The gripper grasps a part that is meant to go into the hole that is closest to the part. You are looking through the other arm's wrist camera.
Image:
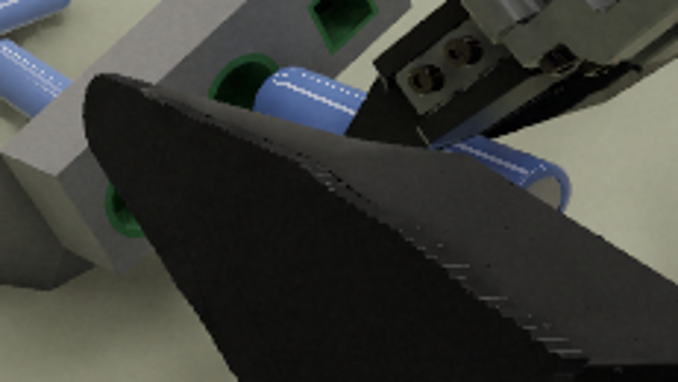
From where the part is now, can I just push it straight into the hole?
Not yet. Tilt the part's back end 5.9 degrees up in the image, pivoting on its leading end. Shift the part 3 mm down in the image and 3 mm toward the camera. Then push it straight in.
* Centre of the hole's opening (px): (245, 100)
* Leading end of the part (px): (281, 99)
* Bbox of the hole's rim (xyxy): [212, 62, 277, 138]
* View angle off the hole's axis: 48.2 degrees
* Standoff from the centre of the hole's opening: 7 mm
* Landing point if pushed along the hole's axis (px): (259, 92)
